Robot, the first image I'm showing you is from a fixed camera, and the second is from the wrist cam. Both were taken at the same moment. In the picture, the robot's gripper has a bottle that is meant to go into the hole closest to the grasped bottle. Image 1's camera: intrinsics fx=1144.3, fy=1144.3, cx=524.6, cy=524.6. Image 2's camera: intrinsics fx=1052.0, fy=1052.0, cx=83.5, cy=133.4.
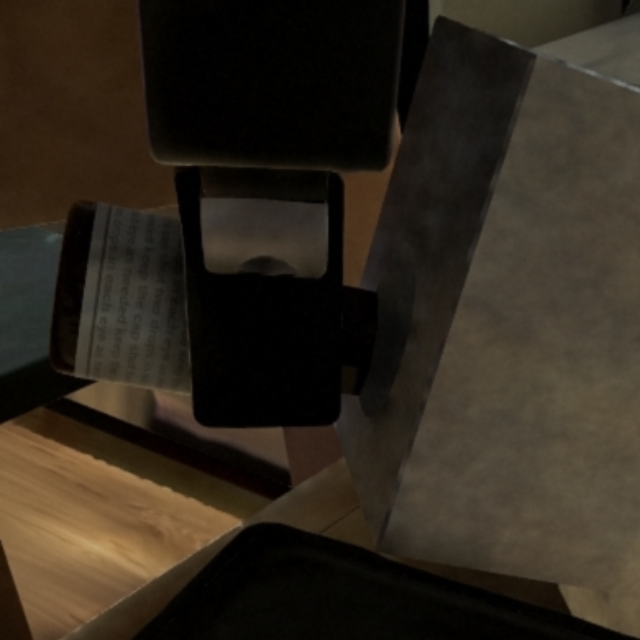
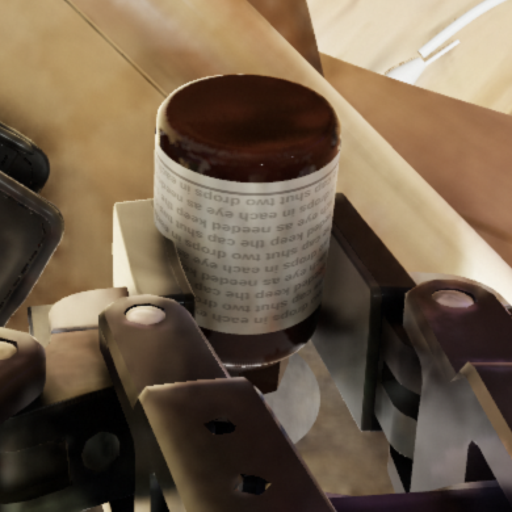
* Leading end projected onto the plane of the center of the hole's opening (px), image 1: [379, 346]
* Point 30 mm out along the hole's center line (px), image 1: [199, 284]
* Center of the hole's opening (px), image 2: [229, 388]
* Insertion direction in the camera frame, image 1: [0.91, 0.17, 0.38]
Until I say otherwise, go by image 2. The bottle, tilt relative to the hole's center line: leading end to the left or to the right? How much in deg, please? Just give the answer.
0°
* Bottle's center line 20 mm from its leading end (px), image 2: [238, 264]
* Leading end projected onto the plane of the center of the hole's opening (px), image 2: [231, 373]
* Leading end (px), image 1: [365, 342]
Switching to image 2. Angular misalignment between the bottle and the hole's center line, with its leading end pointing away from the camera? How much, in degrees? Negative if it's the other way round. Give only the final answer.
-3
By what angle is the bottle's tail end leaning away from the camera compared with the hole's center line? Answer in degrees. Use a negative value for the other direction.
3
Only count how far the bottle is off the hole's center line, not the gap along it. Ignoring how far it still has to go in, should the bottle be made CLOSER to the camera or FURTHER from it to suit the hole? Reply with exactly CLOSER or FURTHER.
CLOSER
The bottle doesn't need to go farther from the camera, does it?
No, it doesn't.
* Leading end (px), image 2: [232, 362]
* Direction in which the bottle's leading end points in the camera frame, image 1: [0.93, 0.13, 0.35]
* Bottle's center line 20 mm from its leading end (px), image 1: [241, 319]
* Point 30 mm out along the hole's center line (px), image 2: [240, 243]
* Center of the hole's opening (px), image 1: [385, 330]
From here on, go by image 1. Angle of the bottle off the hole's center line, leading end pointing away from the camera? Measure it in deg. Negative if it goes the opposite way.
-1
